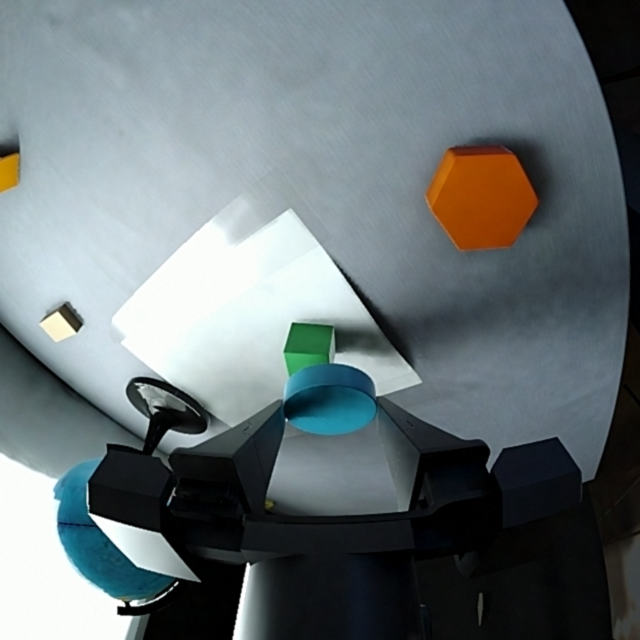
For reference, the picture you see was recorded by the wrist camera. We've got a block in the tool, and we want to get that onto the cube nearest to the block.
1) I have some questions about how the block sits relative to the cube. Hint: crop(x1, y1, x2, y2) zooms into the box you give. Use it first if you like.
crop(260, 290, 420, 450)
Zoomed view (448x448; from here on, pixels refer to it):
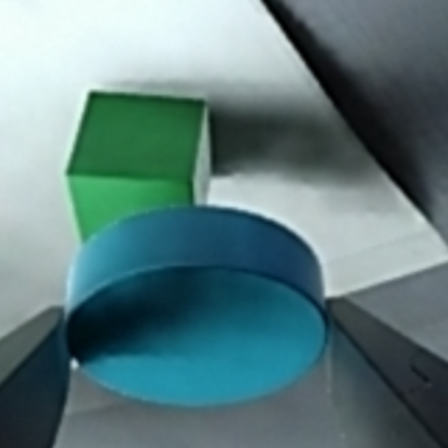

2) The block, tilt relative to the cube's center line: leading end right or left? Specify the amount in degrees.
Left, 7 deg

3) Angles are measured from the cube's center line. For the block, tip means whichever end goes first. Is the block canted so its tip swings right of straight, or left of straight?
Left

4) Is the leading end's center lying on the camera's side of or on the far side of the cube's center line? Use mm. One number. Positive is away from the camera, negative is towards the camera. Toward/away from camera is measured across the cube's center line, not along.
0

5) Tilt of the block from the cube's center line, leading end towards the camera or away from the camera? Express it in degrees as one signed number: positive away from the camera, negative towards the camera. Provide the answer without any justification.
2

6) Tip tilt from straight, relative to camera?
2° away from the camera.
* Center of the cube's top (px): [133, 220]
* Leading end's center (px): [196, 284]
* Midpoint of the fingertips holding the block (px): [202, 316]
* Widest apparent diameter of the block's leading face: 253 px
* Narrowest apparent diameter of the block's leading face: 147 px
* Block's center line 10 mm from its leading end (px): [196, 325]
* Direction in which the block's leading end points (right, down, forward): [0.02, -0.66, 0.75]
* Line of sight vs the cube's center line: 52 deg
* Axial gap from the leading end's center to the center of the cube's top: 13 mm
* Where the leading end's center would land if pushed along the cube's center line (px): [203, 233]
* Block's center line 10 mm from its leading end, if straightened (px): [190, 326]
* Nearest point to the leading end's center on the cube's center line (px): [123, 271]
